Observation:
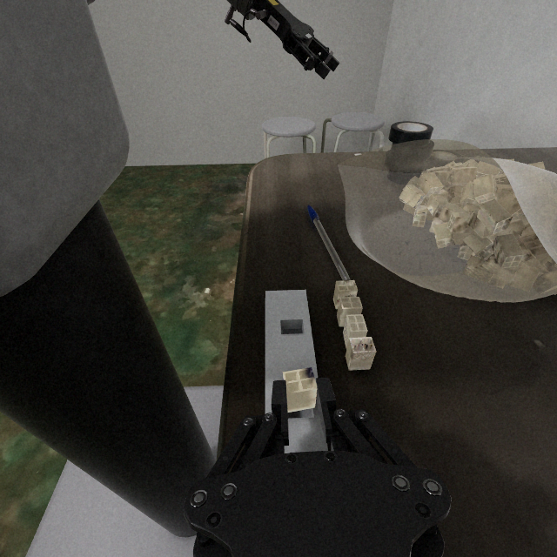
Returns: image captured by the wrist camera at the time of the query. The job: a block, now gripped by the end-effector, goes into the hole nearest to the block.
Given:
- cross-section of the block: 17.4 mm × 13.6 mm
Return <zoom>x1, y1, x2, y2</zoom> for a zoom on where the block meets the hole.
<zoom>260, 340, 360, 440</zoom>
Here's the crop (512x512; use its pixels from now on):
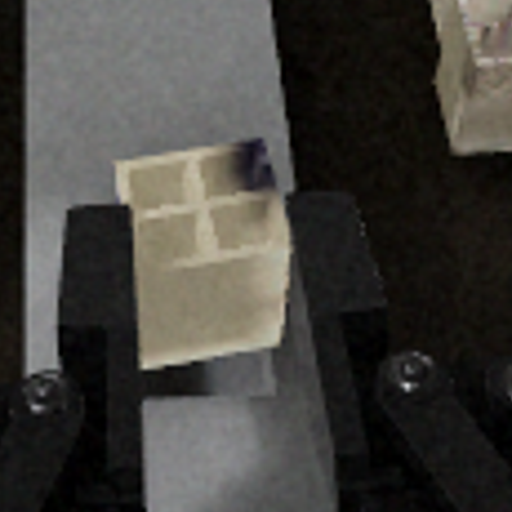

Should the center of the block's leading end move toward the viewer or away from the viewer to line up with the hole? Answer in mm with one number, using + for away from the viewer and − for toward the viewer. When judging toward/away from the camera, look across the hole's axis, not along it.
-1.6

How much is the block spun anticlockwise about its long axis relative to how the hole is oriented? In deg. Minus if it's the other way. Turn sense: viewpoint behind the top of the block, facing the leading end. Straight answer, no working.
8

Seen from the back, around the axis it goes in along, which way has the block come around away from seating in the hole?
Counterclockwise

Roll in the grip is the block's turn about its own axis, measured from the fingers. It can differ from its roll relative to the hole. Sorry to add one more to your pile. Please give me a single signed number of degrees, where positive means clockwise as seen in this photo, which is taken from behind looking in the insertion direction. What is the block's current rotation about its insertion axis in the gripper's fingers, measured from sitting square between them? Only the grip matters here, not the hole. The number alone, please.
-9

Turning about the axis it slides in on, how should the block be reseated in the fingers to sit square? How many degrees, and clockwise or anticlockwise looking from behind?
9 degrees clockwise

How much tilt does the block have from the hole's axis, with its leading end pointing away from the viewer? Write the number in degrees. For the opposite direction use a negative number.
1

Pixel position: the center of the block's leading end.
(197, 302)

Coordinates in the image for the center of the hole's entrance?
(196, 339)

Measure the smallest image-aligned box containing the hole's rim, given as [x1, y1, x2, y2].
[121, 281, 275, 399]

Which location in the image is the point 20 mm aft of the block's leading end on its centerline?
(201, 222)

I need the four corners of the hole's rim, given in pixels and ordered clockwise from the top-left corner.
(121, 286), (262, 281), (275, 394), (126, 399)

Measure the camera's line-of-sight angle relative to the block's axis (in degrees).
25°

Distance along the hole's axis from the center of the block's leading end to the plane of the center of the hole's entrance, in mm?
6.4 mm

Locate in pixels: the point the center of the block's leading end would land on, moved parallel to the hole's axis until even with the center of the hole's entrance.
(196, 326)

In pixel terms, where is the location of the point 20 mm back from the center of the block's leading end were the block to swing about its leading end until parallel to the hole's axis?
(203, 219)
